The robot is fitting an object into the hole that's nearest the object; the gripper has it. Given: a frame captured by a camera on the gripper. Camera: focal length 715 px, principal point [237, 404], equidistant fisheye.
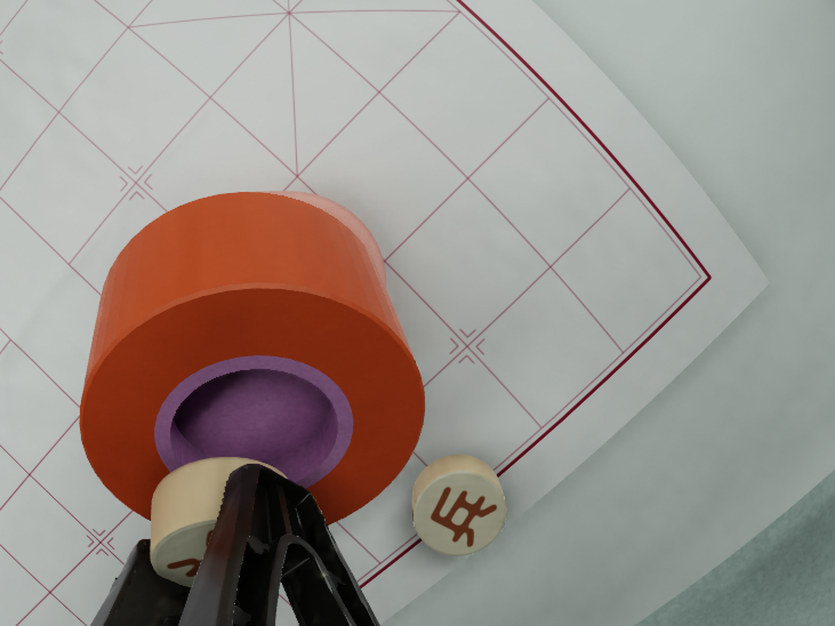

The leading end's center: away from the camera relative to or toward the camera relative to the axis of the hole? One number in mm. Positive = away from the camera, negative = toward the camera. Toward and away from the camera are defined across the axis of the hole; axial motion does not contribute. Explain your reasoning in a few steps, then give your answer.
Leading end at [224, 499], hole at [254, 435]
Gap along the axis ≈ 3.2 mm
Pushed straight in, it lands at [223, 485]
Its miss has a component of 47.5 px away from the camera
Scale that way ≈ 4.15 px/mm
Offset = 47.5 / 4.15 = 11.4 mm
So: 11.4

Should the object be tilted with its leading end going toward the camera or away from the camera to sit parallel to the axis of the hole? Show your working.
Leading end at [224, 499]
10 mm back along its center line: [226, 548]
If it were straight, that would be at [226, 545]
The difference has a component of 3.9 px away from the camera
At about 3.74 px/mm, that's 3.9 / 3.74 = 1.0 mm
Its tail end leans asin(1.0 / 10) = 6° that way, so its leading end points toward the camera
So: Away

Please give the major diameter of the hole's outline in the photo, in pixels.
168

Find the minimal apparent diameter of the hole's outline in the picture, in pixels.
122

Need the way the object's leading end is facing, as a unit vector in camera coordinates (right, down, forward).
[-0.05, -0.73, 0.68]

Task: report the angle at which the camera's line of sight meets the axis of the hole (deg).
44
